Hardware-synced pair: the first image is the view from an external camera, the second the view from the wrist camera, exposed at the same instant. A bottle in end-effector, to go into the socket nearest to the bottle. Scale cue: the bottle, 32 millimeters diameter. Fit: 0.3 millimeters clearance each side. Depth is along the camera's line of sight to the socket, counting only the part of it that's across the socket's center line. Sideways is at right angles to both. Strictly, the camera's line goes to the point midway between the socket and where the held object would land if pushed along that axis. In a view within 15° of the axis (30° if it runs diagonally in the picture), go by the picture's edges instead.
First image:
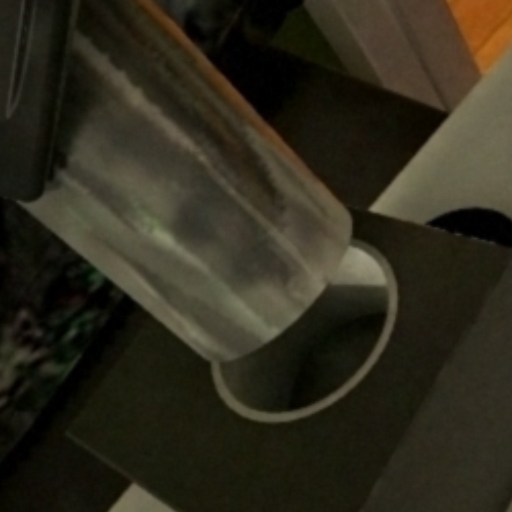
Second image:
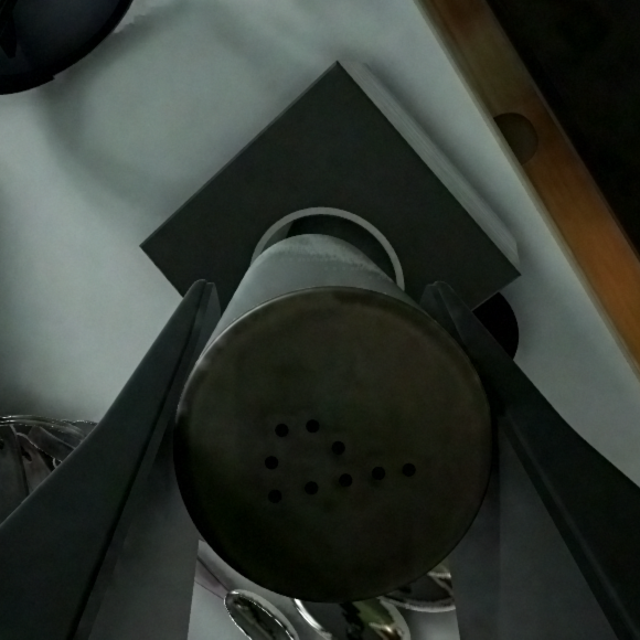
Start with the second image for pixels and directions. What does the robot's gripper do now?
Swing the bottle's back end 15° left and 9° down in the image, pivoting on its leading end. Shift the bottle 1.8 mm up in the image. Then slide it straight in.

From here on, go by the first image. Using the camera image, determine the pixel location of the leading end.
(272, 278)

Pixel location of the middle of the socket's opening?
(301, 323)

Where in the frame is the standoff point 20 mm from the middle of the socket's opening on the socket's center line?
(235, 257)

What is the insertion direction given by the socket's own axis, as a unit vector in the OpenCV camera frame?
[0.42, 0.57, 0.71]

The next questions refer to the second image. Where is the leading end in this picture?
(312, 310)

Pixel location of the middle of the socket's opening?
(324, 285)

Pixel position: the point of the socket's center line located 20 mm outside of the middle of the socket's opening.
(302, 313)

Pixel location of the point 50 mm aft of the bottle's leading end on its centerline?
(322, 372)

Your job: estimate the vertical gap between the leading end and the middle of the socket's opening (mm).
12.2 mm

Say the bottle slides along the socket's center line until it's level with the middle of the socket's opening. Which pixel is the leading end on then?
(325, 293)

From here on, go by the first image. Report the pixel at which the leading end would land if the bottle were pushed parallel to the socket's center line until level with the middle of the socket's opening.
(310, 317)

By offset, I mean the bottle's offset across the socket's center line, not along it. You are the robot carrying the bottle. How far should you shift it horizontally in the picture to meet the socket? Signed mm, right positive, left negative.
-1.7 mm

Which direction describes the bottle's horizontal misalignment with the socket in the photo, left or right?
Right
